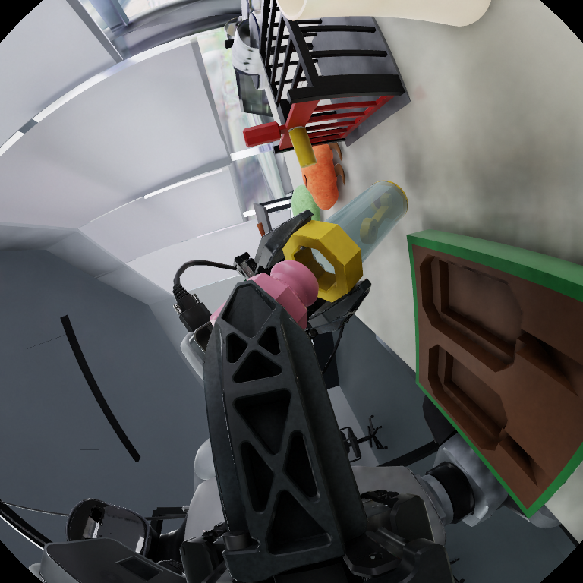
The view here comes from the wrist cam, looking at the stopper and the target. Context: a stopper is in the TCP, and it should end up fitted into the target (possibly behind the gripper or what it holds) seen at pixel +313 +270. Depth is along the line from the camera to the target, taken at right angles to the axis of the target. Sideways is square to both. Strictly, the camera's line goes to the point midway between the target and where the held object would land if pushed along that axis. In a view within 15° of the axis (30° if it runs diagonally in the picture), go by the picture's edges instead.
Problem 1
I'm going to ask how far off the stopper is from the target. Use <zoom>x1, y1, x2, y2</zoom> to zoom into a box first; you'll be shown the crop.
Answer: <zoom>240, 200, 360, 320</zoom>
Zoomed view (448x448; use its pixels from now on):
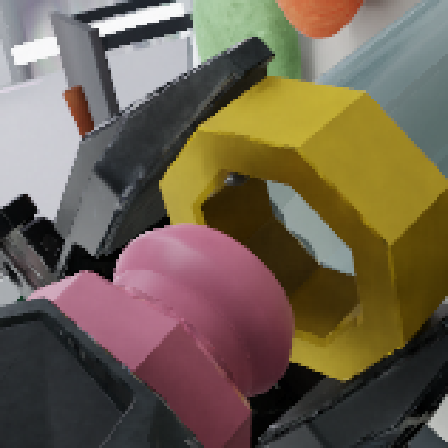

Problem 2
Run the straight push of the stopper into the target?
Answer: Not yet. Swing the stopper's tail end 5° up in the image, pivoting on its leading end. Shift the stopper 0.15 cm down in the image and 0.55 cm away from the camera. Then slide it straight in.

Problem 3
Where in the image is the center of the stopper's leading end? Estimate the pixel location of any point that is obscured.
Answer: [224, 290]

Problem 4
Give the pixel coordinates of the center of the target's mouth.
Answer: [275, 261]

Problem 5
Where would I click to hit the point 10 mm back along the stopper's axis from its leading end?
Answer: [170, 349]

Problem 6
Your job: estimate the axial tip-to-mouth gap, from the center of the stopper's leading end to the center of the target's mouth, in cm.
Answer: 1.15

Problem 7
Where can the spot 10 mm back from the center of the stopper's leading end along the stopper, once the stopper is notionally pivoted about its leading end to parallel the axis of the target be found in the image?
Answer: [164, 344]

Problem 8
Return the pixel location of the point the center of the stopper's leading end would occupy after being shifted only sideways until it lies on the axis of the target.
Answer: [214, 316]

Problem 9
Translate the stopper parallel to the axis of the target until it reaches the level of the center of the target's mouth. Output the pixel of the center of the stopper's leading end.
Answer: [286, 233]

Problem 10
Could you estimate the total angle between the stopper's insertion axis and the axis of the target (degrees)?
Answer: 5
